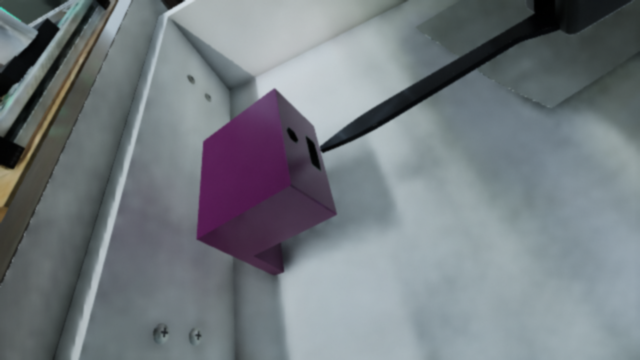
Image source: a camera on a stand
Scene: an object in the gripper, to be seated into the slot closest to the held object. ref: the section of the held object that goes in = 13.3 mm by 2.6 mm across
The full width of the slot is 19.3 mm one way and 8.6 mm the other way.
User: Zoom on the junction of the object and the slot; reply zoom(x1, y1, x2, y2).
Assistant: zoom(290, 80, 400, 190)
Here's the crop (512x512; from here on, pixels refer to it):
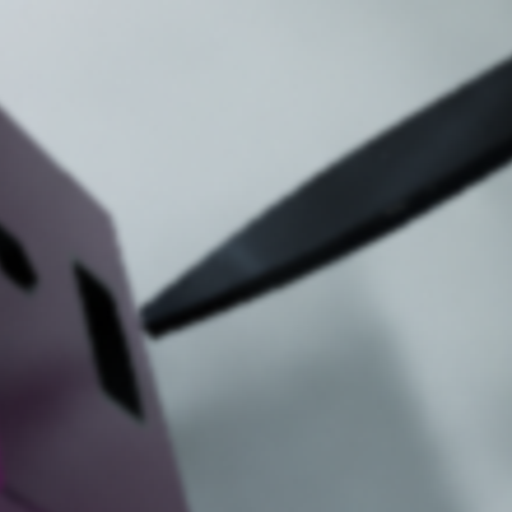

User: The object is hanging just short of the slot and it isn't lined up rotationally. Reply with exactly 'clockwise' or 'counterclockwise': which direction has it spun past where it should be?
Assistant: clockwise

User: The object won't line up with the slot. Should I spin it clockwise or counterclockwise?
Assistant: Spin it 13° counterclockwise.
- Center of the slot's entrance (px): [109, 340]
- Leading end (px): [145, 325]
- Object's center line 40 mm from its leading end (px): [488, 119]
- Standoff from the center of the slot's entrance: 4.3 mm
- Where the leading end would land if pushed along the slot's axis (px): [112, 345]
